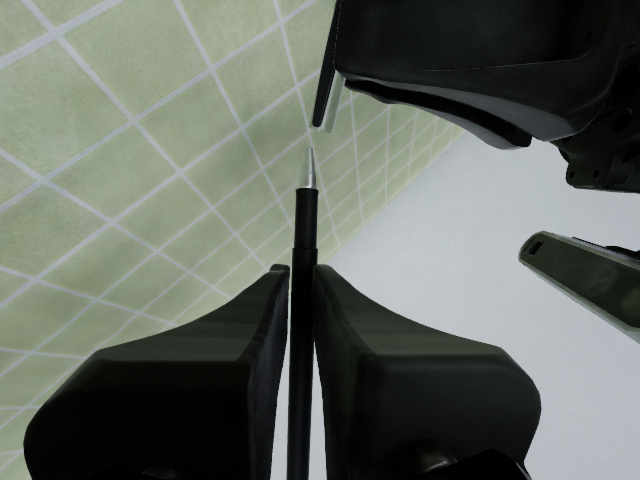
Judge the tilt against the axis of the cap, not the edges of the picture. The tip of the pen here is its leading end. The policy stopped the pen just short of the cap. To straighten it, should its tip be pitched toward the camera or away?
Its tip should be pitched toward the camera.
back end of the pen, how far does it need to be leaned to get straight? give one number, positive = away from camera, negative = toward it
+16°
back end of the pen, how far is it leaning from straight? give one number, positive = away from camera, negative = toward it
-16°
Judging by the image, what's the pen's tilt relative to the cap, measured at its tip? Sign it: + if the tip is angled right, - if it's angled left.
-11°
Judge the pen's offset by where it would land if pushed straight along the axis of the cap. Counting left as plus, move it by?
-2.9 mm
